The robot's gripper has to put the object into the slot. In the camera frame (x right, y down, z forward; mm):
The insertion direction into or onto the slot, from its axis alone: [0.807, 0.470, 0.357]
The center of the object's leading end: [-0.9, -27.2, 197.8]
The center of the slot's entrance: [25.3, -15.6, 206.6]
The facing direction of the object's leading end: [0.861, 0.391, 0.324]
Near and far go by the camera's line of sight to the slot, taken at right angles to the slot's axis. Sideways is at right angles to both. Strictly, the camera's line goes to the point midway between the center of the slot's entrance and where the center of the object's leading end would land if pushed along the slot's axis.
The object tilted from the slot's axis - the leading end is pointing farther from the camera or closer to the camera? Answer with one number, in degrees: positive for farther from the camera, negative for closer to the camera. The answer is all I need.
-1
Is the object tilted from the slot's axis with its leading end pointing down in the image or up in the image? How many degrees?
6° up
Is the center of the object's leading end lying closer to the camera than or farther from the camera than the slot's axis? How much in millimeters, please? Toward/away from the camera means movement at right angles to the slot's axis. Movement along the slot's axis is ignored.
1.5 mm farther
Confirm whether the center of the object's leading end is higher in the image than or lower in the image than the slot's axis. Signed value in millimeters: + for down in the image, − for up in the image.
3.4
